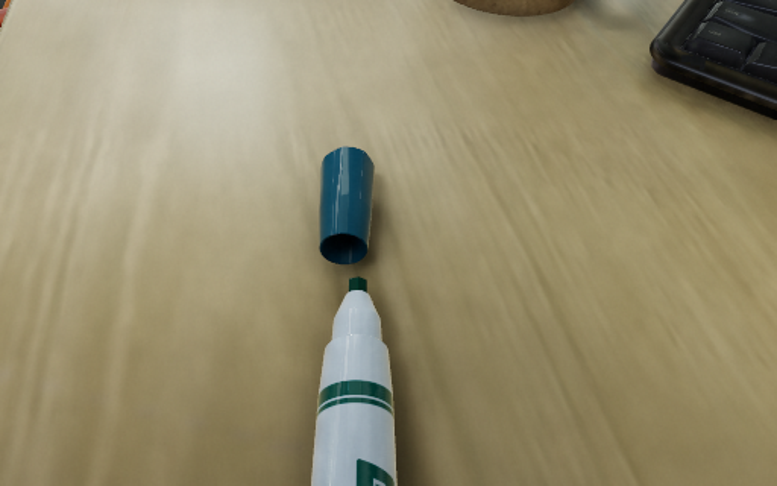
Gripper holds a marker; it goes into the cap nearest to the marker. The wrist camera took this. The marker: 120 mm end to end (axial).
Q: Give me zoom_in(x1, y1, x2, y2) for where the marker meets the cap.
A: zoom_in(260, 200, 440, 380)
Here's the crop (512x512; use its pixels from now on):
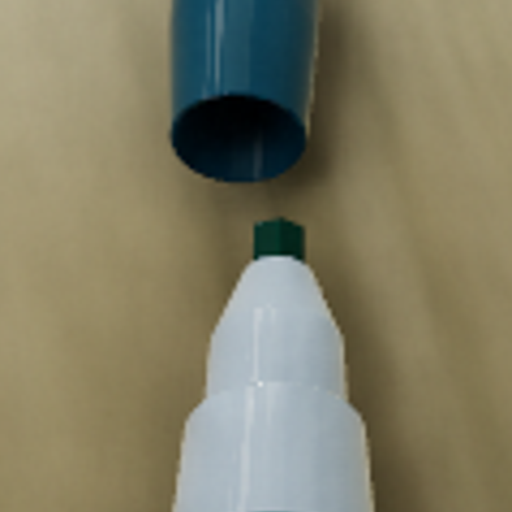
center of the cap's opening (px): (238, 139)
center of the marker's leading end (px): (273, 220)
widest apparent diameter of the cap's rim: 129 px
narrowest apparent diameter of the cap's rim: 86 px
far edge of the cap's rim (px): (237, 181)
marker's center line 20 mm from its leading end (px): (270, 394)
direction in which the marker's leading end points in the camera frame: [-0.02, -0.72, 0.69]
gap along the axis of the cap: 10 mm
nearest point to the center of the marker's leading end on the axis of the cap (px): (234, 220)
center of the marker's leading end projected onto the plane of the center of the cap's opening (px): (276, 138)

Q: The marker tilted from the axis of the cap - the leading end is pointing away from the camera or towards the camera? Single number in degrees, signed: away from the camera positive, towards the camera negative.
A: 1.9

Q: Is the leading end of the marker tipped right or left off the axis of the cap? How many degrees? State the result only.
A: 0.3° left

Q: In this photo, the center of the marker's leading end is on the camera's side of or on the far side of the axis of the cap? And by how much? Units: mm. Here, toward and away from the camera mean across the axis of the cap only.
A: 0 mm

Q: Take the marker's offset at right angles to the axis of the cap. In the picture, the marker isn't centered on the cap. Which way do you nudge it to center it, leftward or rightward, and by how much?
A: Leftward, 4 mm
